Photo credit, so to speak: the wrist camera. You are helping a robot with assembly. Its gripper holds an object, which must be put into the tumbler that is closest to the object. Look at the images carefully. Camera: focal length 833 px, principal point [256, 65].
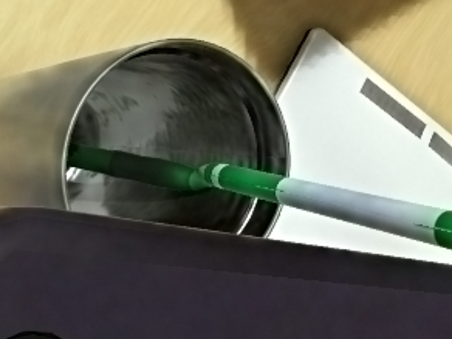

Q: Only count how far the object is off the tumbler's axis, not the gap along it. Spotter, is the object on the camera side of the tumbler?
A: No
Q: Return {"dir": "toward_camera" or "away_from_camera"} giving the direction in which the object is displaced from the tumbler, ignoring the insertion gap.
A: {"dir": "away_from_camera"}
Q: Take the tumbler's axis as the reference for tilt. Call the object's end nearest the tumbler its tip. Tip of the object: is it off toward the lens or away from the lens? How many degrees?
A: Away from the lens, 2.6°
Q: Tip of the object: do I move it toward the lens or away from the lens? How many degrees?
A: Toward the lens, 2.6°
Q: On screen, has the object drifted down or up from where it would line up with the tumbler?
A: Down
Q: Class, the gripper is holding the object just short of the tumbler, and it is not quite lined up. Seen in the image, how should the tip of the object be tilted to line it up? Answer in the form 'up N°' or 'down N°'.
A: down 2.1°
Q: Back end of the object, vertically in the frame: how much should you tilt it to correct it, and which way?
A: 2.1°, up
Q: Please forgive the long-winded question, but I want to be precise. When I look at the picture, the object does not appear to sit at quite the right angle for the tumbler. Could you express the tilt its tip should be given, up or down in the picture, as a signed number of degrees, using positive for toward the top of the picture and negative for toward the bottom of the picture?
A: -2.1°
